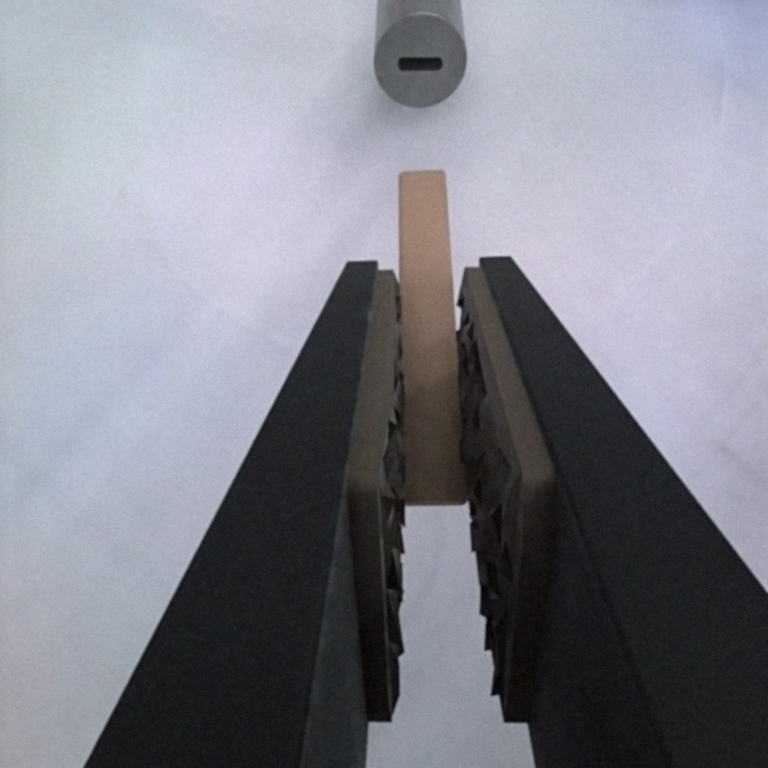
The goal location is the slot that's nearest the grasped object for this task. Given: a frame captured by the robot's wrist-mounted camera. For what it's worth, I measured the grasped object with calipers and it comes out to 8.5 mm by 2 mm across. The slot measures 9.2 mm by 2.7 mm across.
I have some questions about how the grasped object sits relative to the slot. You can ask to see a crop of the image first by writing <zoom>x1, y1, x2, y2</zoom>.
<zoom>300, 0, 630, 330</zoom>
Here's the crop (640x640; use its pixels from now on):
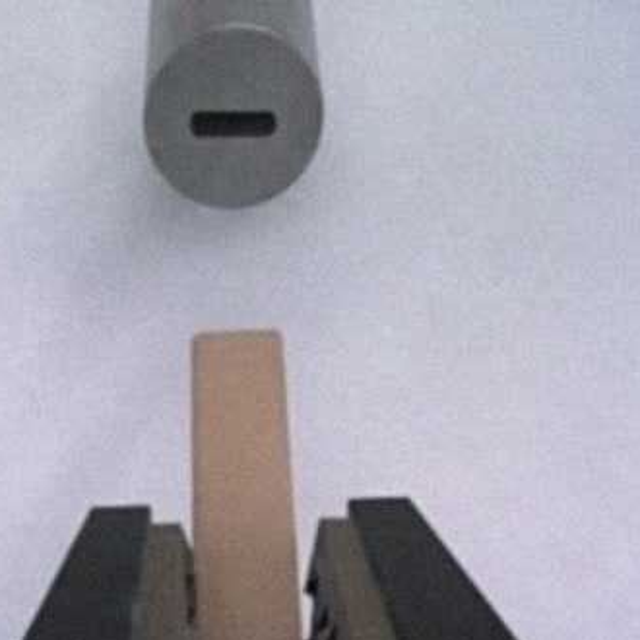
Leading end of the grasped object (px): [236, 335]
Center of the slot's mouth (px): [233, 124]
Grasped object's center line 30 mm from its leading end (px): [245, 580]
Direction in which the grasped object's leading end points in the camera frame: [0.01, -0.84, 0.54]
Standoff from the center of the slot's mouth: 29.5 mm
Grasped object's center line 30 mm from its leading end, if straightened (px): [242, 567]
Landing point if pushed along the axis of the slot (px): [232, 170]
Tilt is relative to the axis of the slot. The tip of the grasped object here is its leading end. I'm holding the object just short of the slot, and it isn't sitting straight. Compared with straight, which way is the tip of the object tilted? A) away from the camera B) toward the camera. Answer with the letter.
B
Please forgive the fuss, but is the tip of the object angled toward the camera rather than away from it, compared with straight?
Yes
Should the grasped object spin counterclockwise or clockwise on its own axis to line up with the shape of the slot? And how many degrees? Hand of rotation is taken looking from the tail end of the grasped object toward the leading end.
Clockwise, 2°
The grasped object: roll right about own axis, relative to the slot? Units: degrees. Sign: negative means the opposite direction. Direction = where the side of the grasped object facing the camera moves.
-2
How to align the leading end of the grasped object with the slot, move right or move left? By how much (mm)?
Right, 0.2 mm
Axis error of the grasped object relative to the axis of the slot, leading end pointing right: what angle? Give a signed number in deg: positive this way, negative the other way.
0
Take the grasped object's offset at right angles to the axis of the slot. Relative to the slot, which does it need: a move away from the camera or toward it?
toward
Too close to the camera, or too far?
Too far.
